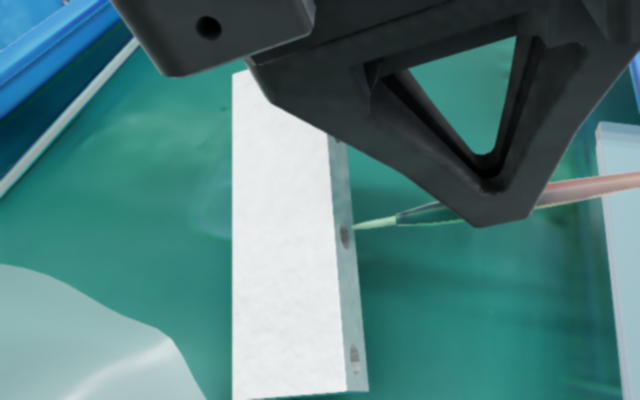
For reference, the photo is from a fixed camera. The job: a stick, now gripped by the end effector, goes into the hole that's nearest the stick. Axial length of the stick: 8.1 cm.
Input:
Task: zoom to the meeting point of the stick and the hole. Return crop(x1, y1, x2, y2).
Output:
crop(330, 180, 460, 310)
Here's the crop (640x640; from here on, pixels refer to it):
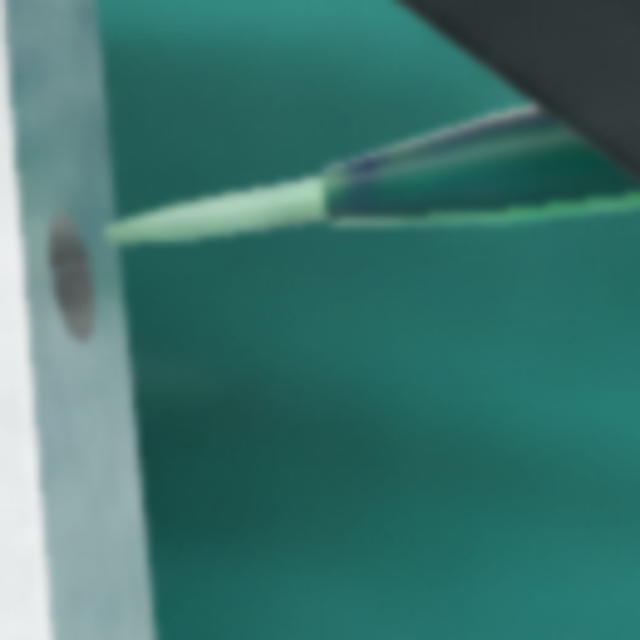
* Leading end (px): (107,234)
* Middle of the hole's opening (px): (71,276)
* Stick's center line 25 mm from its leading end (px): (542,161)
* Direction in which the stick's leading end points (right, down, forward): [-0.93, 0.18, 0.31]
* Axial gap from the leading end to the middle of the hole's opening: 2.2 mm
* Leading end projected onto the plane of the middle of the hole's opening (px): (72,241)
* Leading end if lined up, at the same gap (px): (107,270)

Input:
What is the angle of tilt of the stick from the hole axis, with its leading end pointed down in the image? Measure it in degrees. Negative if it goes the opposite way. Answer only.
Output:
-1

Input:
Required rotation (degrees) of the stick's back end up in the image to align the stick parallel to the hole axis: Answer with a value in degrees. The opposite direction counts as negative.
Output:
1

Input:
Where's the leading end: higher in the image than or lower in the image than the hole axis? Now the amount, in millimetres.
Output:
Higher, 2.0 mm

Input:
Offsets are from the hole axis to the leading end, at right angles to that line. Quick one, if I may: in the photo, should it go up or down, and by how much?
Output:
Down, 2.0 mm
